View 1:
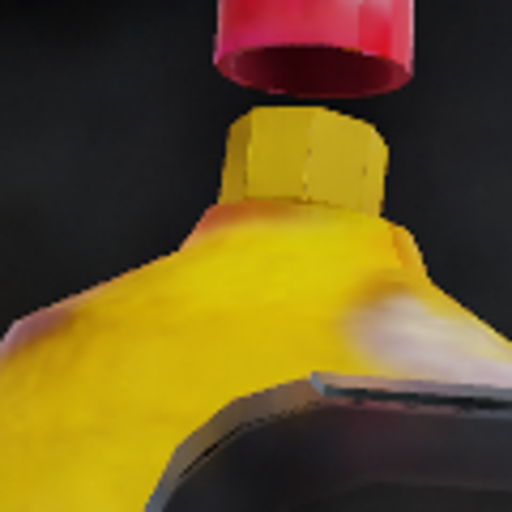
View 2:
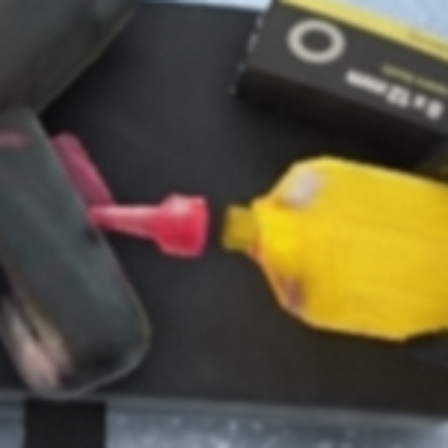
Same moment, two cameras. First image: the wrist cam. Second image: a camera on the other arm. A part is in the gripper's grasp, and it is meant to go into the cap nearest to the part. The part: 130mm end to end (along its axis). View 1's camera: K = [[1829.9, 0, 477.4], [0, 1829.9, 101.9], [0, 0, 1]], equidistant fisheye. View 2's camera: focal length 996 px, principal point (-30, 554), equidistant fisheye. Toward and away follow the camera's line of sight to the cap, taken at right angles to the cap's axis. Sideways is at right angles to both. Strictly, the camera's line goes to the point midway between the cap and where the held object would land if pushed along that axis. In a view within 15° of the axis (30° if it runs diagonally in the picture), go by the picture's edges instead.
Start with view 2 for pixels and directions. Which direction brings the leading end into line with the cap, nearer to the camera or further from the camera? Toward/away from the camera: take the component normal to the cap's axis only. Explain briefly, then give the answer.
View 2: leading end at (226, 226), cap at (198, 227)
View 1: leading end at (309, 136), cap at (312, 69)
Let g be the gap along the axis, d the offset away from view 2's camera, and s the offset downward in view 2
s ≈ -2.0 mm
In view 2 it looks 9.5 mm out along the axis: 0.97 g - 0.24 d = 9.5
In view 1 it looks 6.5 mm out along the axis: 0.96 g + 0.27 d + 0.1 s = 6.5
Solving: g = 8.5 mm, d = -5.3 mm
So: further

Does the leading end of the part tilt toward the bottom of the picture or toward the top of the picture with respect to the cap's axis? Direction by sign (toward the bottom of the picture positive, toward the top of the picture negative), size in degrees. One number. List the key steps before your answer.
Leading end at (226, 226)
50 mm back along its center line: (364, 251)
If it were straight, that would be at (357, 249)
The difference has a component of 0.0 px toward the top of the picture
At about 2.78 px/mm, that's 0.0 / 2.78 = 0.0 mm
Its rear end leans asin(0.0 / 50) = 0° that way
So: 0

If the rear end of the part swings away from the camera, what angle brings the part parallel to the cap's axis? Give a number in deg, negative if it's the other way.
+8

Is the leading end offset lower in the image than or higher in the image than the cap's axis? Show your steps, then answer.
Leading end at (226, 226), cap at (198, 227)
Gap along the axis ≈ 8.5 mm
Pushed straight in, it lands at (203, 222)
Its miss has a component of 5.8 px toward the top of the picture
Scale that way ≈ 2.84 px/mm
Offset = 5.8 / 2.84 = 2.0 mm
So: higher

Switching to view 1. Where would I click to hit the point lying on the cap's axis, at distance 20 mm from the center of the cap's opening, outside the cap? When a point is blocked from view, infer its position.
(297, 263)

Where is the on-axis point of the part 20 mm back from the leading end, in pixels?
(284, 334)

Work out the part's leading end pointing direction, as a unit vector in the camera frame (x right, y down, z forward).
[0.08, -0.91, 0.40]

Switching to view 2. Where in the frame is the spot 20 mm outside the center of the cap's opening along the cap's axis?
(252, 236)

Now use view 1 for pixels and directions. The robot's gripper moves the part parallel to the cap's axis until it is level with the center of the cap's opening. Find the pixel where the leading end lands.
(315, 53)
